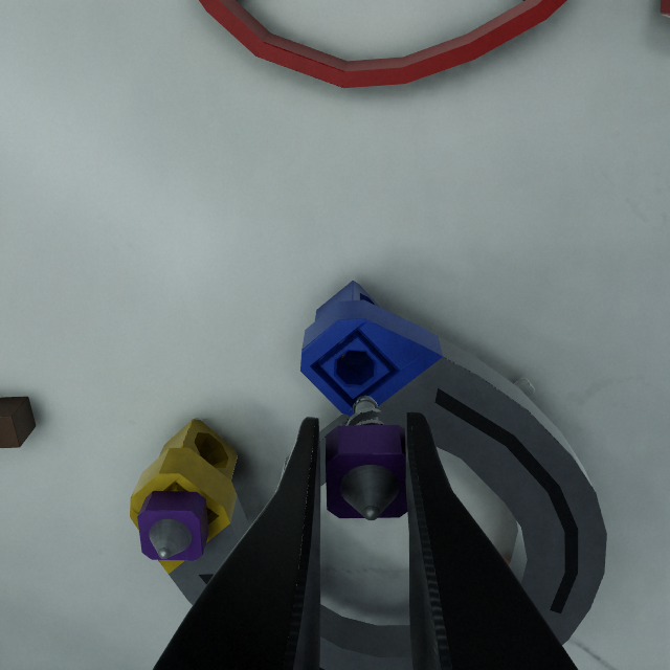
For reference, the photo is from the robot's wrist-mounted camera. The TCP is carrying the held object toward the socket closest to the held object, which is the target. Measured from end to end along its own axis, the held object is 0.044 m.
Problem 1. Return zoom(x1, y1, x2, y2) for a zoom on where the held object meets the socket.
zoom(280, 310, 450, 480)
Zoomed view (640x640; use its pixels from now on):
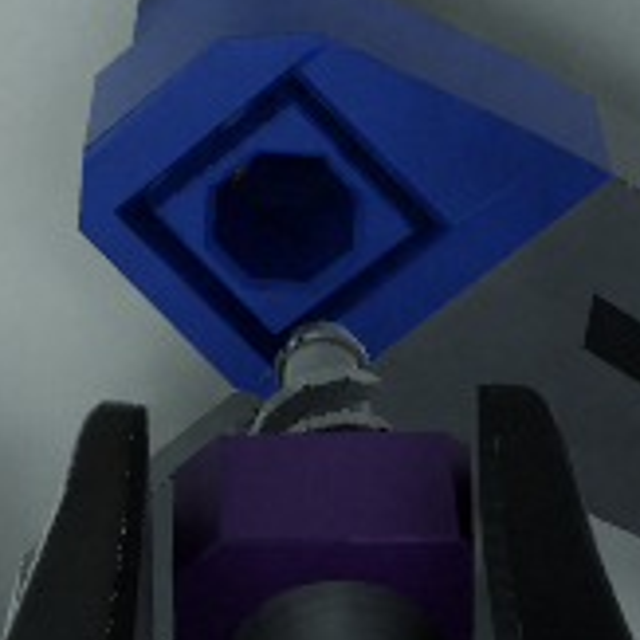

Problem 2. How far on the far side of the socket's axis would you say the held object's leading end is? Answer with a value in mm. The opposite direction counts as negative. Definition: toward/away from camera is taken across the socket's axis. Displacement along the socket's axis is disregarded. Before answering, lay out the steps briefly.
Leading end at (319,347), socket at (284,221)
Gap along the axis ≈ 26.1 mm
Pushed straight in, it lands at (317,193)
Its miss has a component of 28.8 px to the near side
Scale that way ≈ 10.7 px/mm
Offset = 28.8 / 10.7 = 2.7 mm
So: -2.7

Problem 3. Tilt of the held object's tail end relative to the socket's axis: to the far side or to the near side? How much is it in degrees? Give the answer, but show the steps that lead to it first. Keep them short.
If it were straight, the held object would be seen about 29° from end-on
It's seen about 37° from end-on
Its tail end leans 37 - 29 = 8° to the far side, so its leading end points to the near side
So: 8 deg to the far side

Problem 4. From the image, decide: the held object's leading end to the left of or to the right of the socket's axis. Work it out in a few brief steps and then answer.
Leading end at (319,347), socket at (284,221)
Gap along the axis ≈ 26.1 mm
Pushed straight in, it lands at (317,193)
Its miss has a component of 32.5 px right
Scale that way ≈ 11.95 px/mm
Offset = 32.5 / 11.95 = 2.7 mm
So: Right

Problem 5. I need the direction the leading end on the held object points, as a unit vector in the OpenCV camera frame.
[0.00, -0.52, 0.85]
